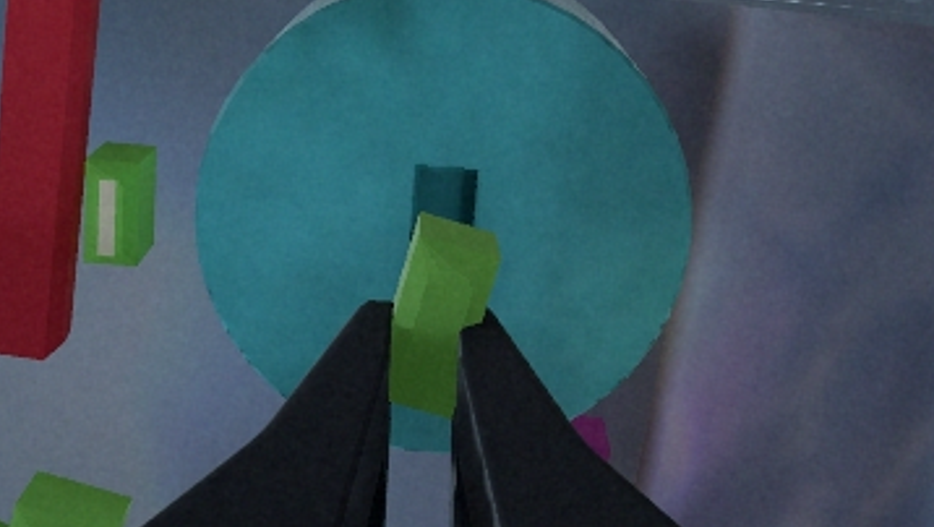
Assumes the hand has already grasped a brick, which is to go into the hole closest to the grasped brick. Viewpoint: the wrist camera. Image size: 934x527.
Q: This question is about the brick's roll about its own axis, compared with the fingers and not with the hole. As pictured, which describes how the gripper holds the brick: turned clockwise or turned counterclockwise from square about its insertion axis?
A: It's held turned clockwise from square.
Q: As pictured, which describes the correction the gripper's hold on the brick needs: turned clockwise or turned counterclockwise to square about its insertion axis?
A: It needs to be turned counterclockwise.
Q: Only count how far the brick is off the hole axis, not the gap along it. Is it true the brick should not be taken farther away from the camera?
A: No
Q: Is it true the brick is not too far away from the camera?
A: Yes
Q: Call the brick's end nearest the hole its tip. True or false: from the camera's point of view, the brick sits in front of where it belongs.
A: True
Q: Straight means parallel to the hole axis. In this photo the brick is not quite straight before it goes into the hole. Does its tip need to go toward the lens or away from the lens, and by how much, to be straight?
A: Toward the lens, 6°
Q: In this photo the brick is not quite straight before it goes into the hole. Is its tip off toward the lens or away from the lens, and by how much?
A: Away from the lens, 6°
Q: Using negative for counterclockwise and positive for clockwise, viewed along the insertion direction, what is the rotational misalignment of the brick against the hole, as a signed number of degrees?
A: +12°
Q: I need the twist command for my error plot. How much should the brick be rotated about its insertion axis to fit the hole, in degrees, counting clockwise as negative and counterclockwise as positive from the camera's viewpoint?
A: 12°
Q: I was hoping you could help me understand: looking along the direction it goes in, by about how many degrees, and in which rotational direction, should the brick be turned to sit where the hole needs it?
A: 12° counterclockwise
